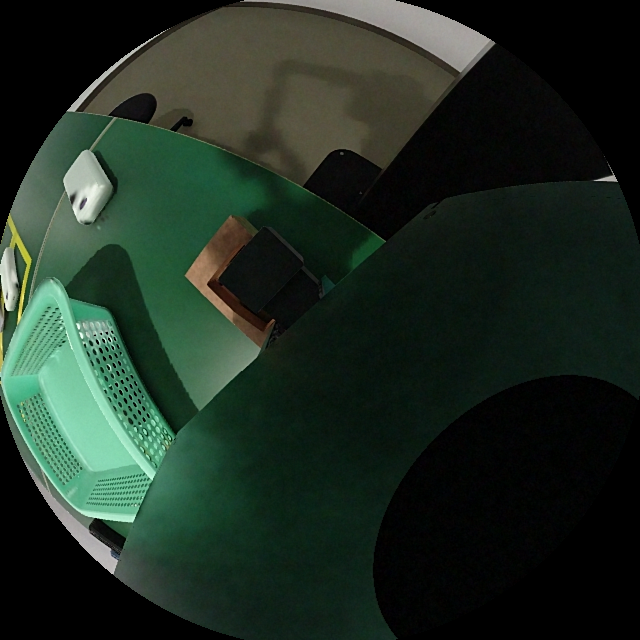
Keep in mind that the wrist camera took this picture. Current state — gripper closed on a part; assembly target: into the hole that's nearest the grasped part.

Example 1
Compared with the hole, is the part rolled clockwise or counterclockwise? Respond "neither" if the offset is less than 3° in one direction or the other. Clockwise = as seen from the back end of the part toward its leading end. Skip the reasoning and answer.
neither

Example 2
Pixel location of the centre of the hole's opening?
(249,290)

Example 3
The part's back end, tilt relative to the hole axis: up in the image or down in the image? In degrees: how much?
down, 1°

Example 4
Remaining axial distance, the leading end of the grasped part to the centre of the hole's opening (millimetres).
5.3 mm

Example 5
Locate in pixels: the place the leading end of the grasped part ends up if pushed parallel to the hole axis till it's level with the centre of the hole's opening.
(280,275)

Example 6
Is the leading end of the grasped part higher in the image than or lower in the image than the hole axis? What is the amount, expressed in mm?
higher, 11.9 mm

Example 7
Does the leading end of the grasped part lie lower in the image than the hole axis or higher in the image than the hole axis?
higher

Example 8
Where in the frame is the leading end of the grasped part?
(278,276)

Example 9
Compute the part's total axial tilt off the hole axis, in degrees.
5°
